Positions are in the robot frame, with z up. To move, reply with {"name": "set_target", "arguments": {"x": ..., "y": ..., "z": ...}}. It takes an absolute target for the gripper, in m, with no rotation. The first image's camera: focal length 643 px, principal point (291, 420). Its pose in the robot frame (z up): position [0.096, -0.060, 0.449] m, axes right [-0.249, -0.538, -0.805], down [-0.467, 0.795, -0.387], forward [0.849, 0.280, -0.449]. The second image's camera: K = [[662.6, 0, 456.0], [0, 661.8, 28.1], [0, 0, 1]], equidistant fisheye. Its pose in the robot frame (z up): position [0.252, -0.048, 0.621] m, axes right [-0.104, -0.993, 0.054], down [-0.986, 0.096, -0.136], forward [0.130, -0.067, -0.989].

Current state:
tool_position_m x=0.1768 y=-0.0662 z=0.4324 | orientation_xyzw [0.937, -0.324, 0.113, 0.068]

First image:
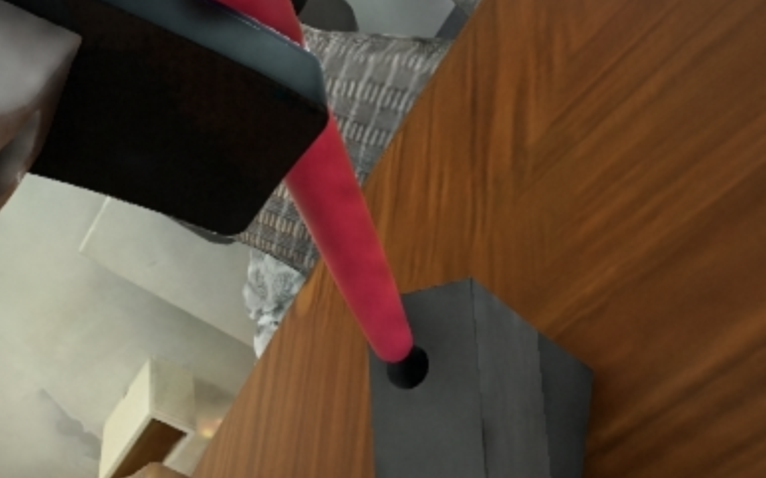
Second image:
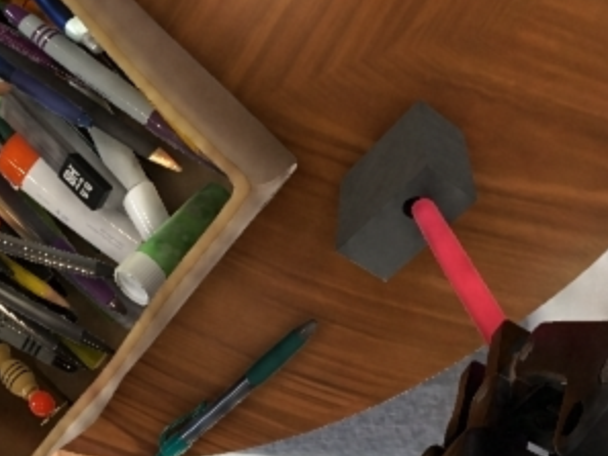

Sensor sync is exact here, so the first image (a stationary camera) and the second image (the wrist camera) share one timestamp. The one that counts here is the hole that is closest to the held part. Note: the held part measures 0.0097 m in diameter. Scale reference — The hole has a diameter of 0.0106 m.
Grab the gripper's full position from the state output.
x=0.1768 y=-0.0662 z=0.4324
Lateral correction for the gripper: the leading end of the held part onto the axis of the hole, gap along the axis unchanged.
{"name": "set_target", "arguments": {"x": 0.1736, "y": -0.0641, "z": 0.4306}}
